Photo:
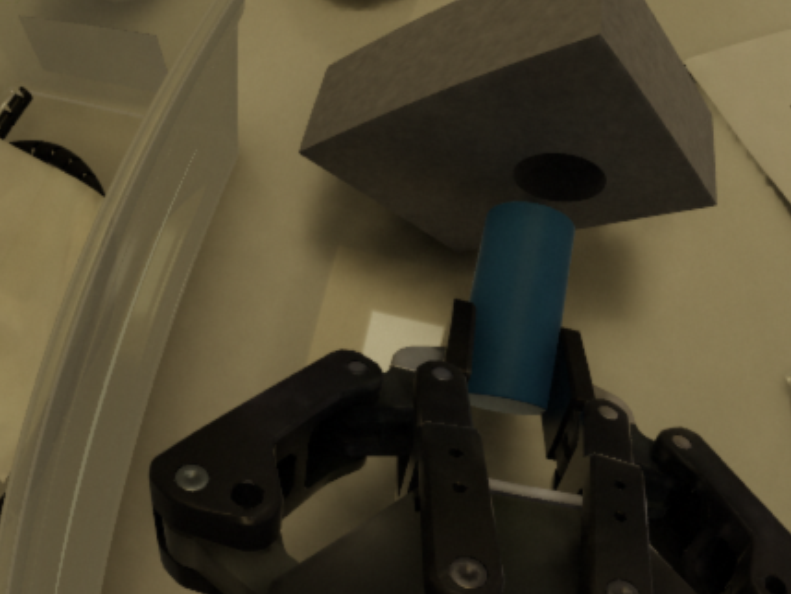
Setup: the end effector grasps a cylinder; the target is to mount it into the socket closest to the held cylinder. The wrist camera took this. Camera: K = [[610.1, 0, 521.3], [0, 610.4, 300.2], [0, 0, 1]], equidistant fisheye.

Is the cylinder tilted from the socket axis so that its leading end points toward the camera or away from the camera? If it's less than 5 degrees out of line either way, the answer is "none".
none
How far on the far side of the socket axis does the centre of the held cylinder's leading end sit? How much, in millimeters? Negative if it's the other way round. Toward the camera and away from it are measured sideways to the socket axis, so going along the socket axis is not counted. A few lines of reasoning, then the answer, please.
Leading end at (530, 222), socket at (559, 179)
Gap along the axis ≈ 13.5 mm
Pushed straight in, it lands at (534, 186)
Its miss has a component of 10.1 px away from the camera
Scale that way ≈ 1.56 px/mm
Offset = 10.1 / 1.56 = 6.5 mm
Final answer: +6.5
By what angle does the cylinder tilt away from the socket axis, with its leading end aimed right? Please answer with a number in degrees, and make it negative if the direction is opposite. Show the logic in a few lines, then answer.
Leading end at (530, 222)
50 mm back along its center line: (504, 375)
If it were straight, that would be at (513, 376)
The difference has a component of 9.1 px left
At about 3.42 px/mm, that's 9.1 / 3.42 = 2.7 mm
Its back end leans asin(2.7 / 50) = 3° that way, so its leading end points right
Final answer: +3
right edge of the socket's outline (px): (606, 184)
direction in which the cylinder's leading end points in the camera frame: [0.16, -0.93, 0.32]
